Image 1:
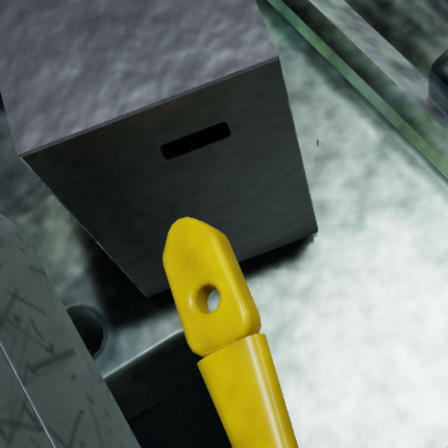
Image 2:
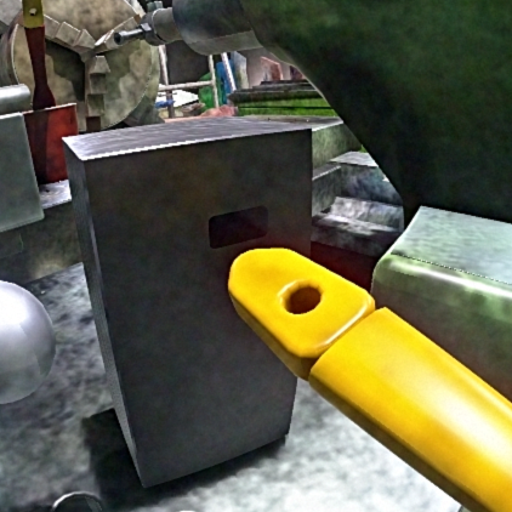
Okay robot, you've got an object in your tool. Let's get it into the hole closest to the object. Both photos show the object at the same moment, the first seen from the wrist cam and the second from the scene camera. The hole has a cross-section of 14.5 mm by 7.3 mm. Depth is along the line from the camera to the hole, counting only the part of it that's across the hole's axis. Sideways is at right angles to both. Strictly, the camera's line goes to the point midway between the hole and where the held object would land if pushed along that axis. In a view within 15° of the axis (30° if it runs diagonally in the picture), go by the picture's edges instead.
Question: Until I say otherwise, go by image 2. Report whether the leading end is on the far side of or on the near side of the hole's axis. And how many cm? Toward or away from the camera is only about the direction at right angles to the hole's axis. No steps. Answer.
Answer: 0.48 cm to the near side
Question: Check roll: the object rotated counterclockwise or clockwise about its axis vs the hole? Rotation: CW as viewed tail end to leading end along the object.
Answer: Counterclockwise
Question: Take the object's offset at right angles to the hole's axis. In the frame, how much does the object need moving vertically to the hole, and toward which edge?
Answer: 5.7 mm, toward the top edge
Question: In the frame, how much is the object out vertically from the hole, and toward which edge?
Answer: 5.7 mm, toward the bottom edge
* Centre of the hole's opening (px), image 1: x=195, y=141
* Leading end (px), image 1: x=184, y=221
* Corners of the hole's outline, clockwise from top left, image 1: x=158, y=146, x=226, y=120, x=232, y=135, x=166, y=160
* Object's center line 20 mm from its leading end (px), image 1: x=218, y=314
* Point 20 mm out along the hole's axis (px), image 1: x=227, y=228
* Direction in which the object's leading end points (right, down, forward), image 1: [-0.34, -0.84, 0.42]
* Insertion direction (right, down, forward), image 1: [-0.32, -0.84, 0.43]
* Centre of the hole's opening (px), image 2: x=239, y=226
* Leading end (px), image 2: x=244, y=266
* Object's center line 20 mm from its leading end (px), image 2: x=317, y=322
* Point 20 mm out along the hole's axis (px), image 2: x=295, y=261
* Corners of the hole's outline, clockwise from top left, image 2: x=208, y=217, x=267, y=204, x=267, y=235, x=209, y=250
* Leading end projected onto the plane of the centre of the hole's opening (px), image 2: x=208, y=238
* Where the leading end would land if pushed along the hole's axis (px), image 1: x=162, y=156
